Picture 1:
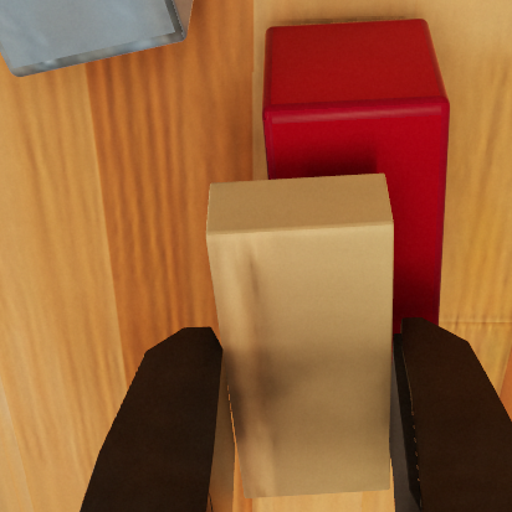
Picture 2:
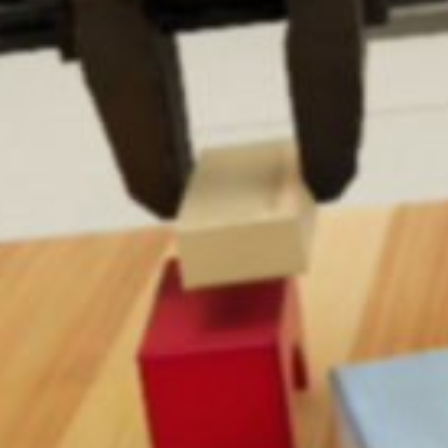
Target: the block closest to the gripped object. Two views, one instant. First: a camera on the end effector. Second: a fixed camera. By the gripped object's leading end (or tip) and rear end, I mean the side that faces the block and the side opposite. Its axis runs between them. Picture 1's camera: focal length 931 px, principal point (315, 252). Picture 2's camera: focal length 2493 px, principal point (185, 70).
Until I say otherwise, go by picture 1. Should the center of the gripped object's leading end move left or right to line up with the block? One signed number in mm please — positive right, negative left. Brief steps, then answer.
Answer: Leading end at (306, 324), block at (359, 261)
Gap along the axis ≈ 10.6 mm
Pushed straight on, it lands at (305, 282)
Its miss has a component of 54.7 px left
Scale that way ≈ 5.8 px/mm
Offset = 54.7 / 5.8 = 9.4 mm
Final answer: 9.4
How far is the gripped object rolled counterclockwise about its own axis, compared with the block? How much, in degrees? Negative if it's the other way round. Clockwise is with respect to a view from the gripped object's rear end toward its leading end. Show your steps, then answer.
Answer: Across its leading end, its midline runs from (230, 328) to (383, 319)
Matched to the block, that would run from (230, 328) to (383, 319)
So it's rolled about 0°
Final answer: 0
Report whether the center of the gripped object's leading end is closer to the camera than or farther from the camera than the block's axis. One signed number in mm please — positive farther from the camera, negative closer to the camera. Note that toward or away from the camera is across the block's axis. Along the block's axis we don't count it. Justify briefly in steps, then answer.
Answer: Picture 1: leading end at (306, 324), block at (359, 261)
Picture 2: leading end at (255, 236), block at (217, 295)
Let g be the gap along the axis, d the offset away from picture 1's camera, and s the offset to the right in picture 1
s ≈ -9.4 mm
In picture 1 it looks 9.5 mm out along the axis: 0.64 g + 0.77 d + 0.04 s = 9.5
In picture 2 it looks 11.0 mm out along the axis: 0.95 g + 0.32 d + 0.04 s = 11.0
Solving: g = 10.6 mm, d = 4.0 mm
Final answer: 4.0
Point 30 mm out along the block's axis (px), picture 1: (372, 391)
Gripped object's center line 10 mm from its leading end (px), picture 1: (309, 368)
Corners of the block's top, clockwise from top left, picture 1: (259, 112), (453, 102), (438, 379), (285, 386)
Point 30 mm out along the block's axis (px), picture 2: (197, 160)
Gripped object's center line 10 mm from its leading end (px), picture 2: (248, 192)
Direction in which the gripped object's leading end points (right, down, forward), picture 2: [0.16, 0.96, 0.23]
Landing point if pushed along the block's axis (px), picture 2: (262, 284)
